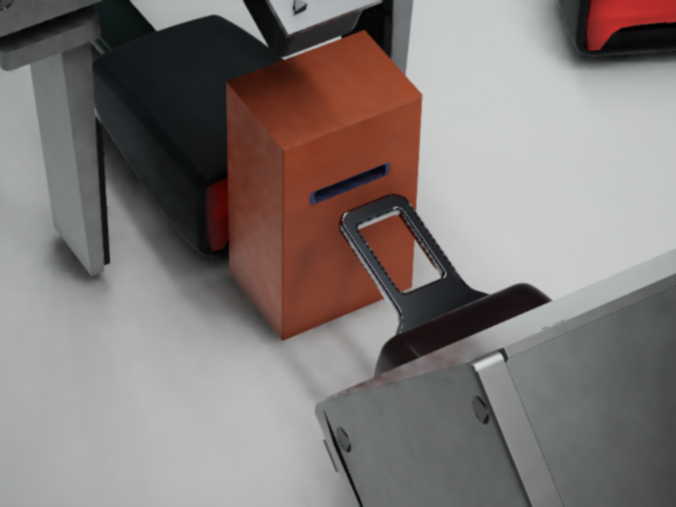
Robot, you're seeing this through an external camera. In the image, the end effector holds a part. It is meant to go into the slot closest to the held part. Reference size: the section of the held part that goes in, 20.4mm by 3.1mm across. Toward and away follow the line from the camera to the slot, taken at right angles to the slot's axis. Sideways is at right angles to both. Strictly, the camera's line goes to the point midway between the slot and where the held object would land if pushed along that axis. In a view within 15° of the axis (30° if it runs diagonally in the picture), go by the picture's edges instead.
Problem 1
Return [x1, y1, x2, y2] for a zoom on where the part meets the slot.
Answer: [260, 140, 500, 380]
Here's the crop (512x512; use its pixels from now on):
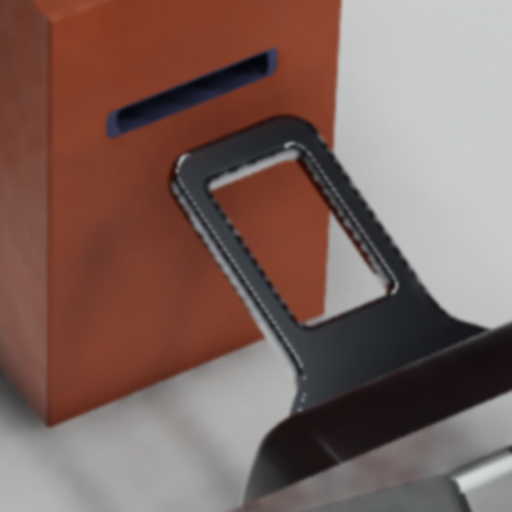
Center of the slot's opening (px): (192, 93)
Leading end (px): (227, 138)
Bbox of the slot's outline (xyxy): [116, 51, 268, 135]
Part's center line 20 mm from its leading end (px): (311, 263)
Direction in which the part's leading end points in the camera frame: [-0.50, -0.76, 0.43]
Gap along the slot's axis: 7.5 mm
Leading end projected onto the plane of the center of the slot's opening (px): (196, 100)
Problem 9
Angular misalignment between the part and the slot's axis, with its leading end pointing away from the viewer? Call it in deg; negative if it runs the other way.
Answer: -11
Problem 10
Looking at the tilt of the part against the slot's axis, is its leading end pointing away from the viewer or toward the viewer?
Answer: Toward
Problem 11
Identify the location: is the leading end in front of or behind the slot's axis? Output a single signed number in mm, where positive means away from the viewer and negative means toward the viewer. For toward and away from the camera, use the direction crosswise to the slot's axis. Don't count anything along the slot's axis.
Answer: 1.7
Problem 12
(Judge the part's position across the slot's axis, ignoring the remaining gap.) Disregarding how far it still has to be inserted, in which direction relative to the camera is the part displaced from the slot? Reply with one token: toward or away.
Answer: away
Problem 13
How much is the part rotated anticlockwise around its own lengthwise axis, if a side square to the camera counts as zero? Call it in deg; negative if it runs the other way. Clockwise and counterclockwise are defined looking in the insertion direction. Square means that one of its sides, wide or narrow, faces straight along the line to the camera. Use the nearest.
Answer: -26
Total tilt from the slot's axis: 13°
